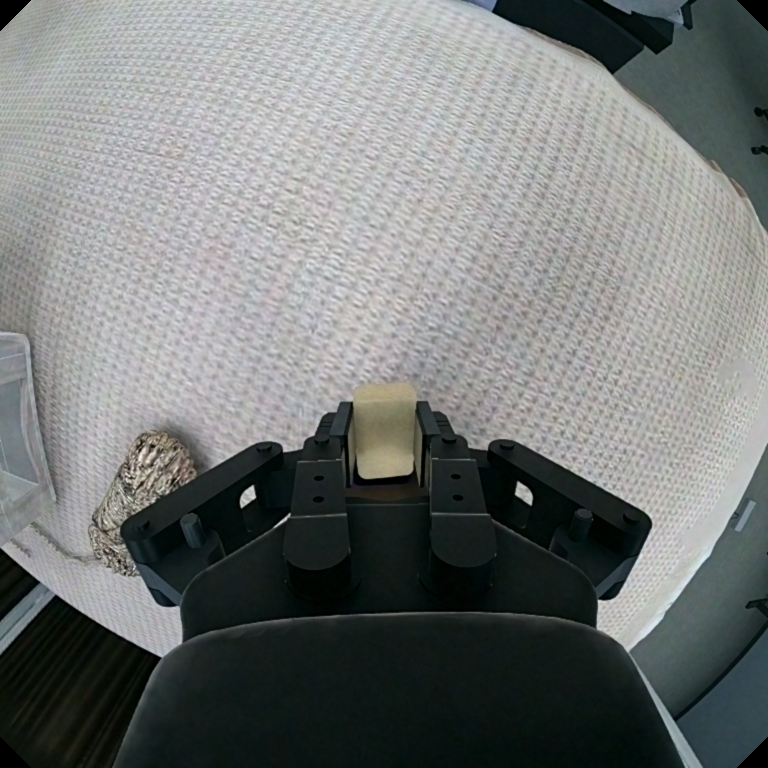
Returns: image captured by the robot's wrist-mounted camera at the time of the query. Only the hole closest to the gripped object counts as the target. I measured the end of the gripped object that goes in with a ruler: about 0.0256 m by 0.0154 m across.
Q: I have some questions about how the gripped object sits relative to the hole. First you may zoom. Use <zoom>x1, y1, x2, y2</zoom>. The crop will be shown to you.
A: <zoom>330, 380, 460, 510</zoom>
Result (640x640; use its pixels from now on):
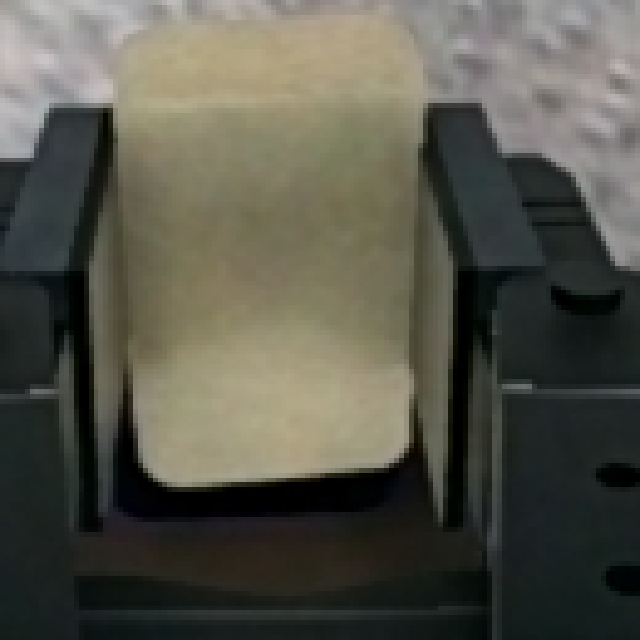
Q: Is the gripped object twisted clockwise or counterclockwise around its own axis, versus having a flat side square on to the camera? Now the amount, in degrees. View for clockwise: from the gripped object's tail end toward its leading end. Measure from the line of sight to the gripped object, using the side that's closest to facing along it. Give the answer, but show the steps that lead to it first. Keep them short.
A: Across its leading end, its midline runs from (137, 443) to (400, 419)
Square to the camera, that would run from (137, 431) to (402, 431)
So it's rolled about 7° counterclockwise
So: Counterclockwise, 7 deg
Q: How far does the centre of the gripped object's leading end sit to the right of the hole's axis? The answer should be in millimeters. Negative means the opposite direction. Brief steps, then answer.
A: Leading end at (269, 432), hole at (252, 450)
Gap along the axis ≈ 2.4 mm
Pushed straight in, it lands at (269, 449)
Its miss has a component of 17.7 px right
Scale that way ≈ 10.39 px/mm
Offset = 17.7 / 10.39 = 1.7 mm
So: 1.7
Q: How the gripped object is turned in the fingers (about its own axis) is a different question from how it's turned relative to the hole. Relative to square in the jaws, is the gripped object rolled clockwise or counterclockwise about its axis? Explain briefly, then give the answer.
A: Across its leading end, its midline runs from (137, 443) to (400, 419)
Square in the fingers, that would run from (137, 432) to (402, 429)
So it's rolled about 7° counterclockwise
So: Counterclockwise
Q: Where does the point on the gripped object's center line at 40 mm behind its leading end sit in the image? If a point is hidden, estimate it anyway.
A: (269, 72)
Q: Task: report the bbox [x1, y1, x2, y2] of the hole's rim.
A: [106, 385, 399, 520]
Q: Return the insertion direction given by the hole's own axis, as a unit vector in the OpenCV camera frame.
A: [0.01, 0.86, 0.51]
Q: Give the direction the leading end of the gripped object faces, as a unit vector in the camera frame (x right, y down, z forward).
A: [0.00, 0.87, 0.49]
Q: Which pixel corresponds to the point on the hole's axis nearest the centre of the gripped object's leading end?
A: (251, 432)
